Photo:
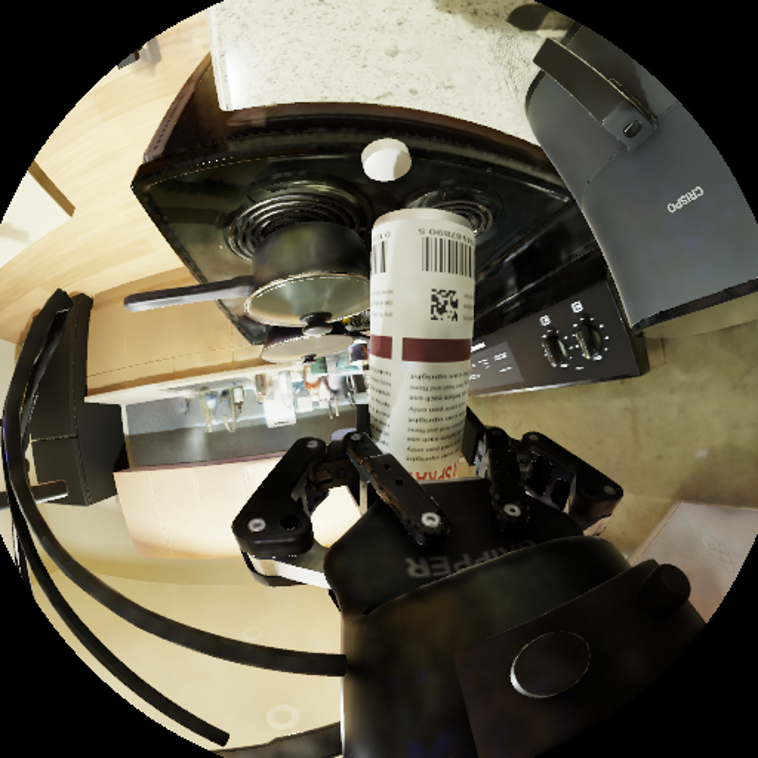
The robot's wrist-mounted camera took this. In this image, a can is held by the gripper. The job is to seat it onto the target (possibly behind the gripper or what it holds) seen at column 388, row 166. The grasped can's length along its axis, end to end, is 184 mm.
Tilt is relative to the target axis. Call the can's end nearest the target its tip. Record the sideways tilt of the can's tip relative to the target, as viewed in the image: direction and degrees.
Right, 14°

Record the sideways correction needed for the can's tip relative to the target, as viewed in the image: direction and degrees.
Left, 14°

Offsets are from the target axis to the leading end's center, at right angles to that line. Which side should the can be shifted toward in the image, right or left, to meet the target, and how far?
Left, 9 mm

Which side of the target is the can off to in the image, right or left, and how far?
Right, 9 mm

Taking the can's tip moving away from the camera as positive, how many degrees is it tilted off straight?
-15°

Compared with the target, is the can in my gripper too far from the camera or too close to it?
It's too far from the camera.

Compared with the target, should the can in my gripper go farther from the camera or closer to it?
It should go closer to the camera.
